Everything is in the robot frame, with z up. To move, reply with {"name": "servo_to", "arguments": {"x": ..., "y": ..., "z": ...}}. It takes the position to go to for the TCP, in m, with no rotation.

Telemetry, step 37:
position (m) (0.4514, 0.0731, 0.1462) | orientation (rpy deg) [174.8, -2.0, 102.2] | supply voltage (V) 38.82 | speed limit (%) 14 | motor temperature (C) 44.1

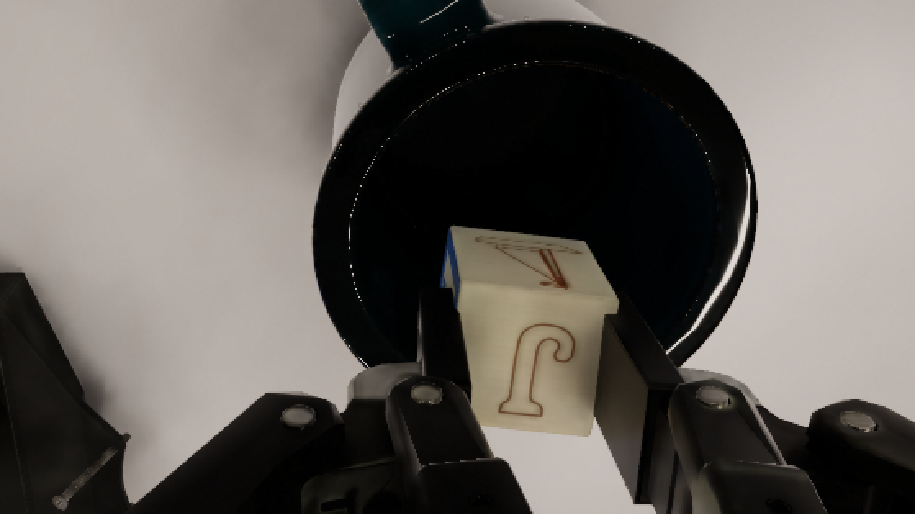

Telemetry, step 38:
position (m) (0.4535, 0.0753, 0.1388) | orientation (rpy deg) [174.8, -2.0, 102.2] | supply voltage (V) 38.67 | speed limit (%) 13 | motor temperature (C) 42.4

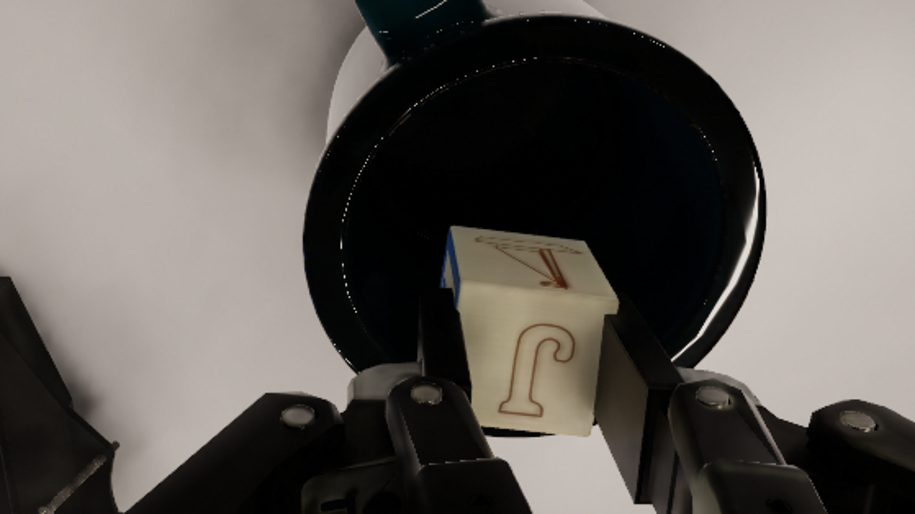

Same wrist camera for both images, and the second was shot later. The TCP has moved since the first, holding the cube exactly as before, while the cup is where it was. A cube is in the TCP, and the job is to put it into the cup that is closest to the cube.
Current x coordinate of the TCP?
0.4535 m
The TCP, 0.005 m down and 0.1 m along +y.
{"name": "servo_to", "arguments": {"x": 0.4535, "y": 0.1753, "z": 0.1338}}
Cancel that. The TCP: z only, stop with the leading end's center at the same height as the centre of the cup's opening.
{"name": "servo_to", "arguments": {"x": 0.4535, "y": 0.0753, "z": 0.1336}}
